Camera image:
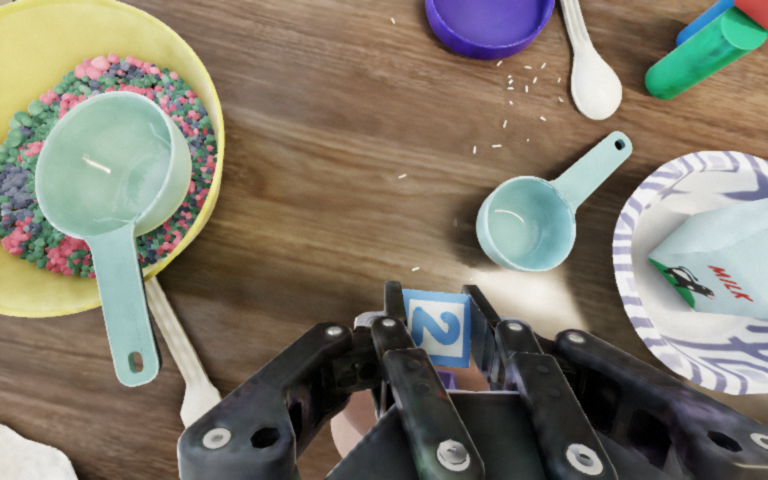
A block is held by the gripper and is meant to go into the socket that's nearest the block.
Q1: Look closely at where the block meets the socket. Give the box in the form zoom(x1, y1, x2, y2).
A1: zoom(320, 270, 500, 450)
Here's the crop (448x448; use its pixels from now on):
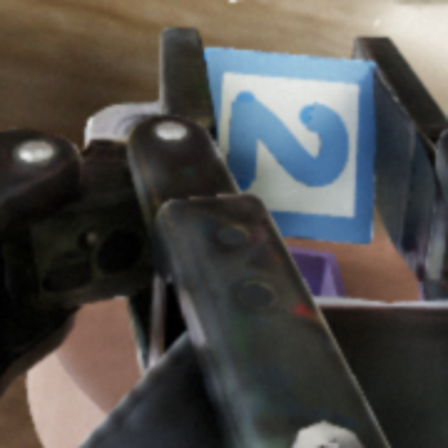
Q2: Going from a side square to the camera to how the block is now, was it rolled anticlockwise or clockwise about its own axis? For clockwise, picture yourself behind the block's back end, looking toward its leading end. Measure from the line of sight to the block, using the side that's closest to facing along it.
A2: anticlockwise
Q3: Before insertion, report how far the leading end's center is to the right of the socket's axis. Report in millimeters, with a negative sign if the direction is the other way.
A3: -0.4
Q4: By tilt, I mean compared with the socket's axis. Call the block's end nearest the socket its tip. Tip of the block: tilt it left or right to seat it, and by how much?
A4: Left by 8°
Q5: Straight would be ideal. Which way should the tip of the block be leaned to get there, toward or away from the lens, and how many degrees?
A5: Away from the lens, 27°
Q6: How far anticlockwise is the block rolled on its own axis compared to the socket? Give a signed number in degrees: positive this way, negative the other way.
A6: 0
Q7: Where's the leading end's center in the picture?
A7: [267, 229]
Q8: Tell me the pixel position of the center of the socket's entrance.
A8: [256, 299]
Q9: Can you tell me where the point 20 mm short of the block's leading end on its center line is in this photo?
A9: [274, 116]
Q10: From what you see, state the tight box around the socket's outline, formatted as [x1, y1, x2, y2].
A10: [170, 235, 359, 376]
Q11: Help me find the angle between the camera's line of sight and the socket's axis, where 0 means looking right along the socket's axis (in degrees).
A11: 54
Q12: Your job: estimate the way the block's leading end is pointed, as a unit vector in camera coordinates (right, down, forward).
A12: [-0.09, 0.97, -0.23]
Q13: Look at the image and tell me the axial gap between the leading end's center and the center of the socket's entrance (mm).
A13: 14.6
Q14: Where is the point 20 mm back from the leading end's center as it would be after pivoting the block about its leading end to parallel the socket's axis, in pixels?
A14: [287, 129]
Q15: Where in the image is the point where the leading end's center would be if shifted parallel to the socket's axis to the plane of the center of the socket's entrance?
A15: [254, 298]
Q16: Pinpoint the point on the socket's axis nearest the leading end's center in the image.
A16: [270, 230]
